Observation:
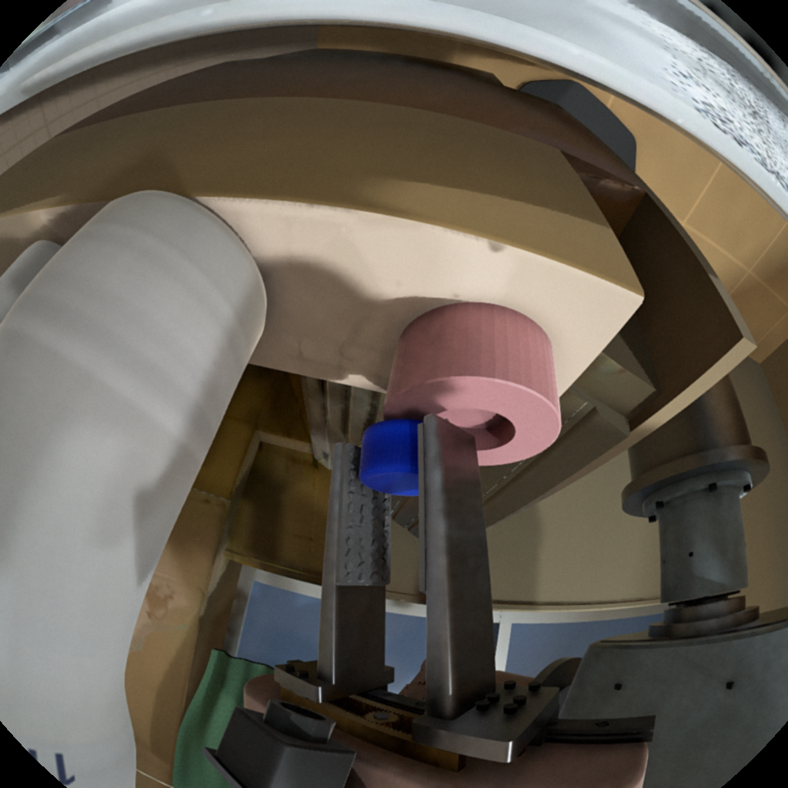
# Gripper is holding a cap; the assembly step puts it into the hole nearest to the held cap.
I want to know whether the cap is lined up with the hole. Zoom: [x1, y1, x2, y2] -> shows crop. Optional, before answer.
[250, 250, 640, 640]
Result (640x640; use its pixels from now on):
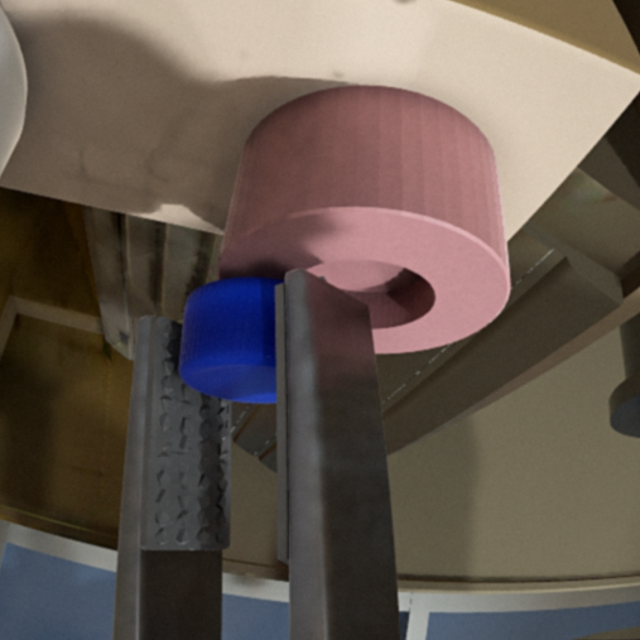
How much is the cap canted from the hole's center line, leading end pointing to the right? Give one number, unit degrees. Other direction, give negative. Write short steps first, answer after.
Leading end at [257, 310]
10 mm back along its center line: [254, 353]
If it were straight, that would be at [250, 353]
The difference has a component of 4.6 px to the right
At about 4.76 px/mm, that's 4.6 / 4.76 = 1.0 mm
Its tail end leans asin(1.0 / 10) = 6° that way, so its leading end points to the left
Final answer: -6
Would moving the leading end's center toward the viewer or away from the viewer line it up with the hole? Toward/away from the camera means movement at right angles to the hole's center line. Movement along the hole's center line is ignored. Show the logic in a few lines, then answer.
Leading end at [257, 310], hole at [362, 298]
Gap along the axis ≈ 5.5 mm
Pushed straight in, it lands at [261, 288]
Its miss has a component of 2.2 px away from the viewer
Scale that way ≈ 2.12 px/mm
Offset = 2.2 / 2.12 = 1.0 mm
Final answer: toward
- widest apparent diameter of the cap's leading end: 144 px
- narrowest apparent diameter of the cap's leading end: 60 px
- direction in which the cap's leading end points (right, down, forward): [0.07, -0.85, 0.52]
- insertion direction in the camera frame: [0.17, -0.83, 0.53]
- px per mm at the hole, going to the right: 4.5
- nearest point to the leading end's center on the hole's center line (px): [360, 320]
